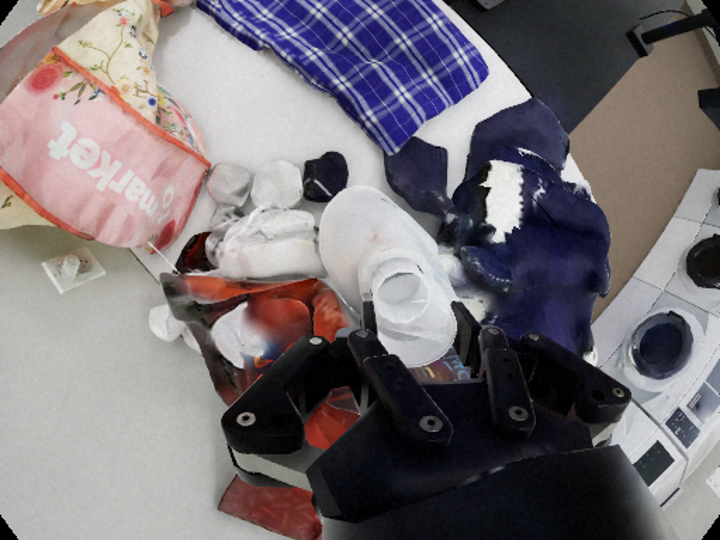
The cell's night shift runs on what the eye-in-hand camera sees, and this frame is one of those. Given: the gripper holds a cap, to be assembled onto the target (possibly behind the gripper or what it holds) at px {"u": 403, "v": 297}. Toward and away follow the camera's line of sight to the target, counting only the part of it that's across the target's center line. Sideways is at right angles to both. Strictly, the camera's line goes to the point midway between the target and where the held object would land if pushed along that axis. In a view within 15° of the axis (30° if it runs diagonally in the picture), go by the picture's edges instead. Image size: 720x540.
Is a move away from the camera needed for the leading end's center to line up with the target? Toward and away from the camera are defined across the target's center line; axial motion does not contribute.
yes

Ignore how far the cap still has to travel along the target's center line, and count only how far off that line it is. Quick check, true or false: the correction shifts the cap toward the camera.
False

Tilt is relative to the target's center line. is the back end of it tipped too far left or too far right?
left

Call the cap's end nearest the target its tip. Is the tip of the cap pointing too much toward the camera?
Yes
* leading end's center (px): (409, 310)
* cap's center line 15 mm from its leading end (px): (413, 324)
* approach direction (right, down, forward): [-0.02, -0.27, 0.96]
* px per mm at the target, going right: 1.5
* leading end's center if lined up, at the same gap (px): (411, 315)
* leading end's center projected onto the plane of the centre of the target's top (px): (401, 292)
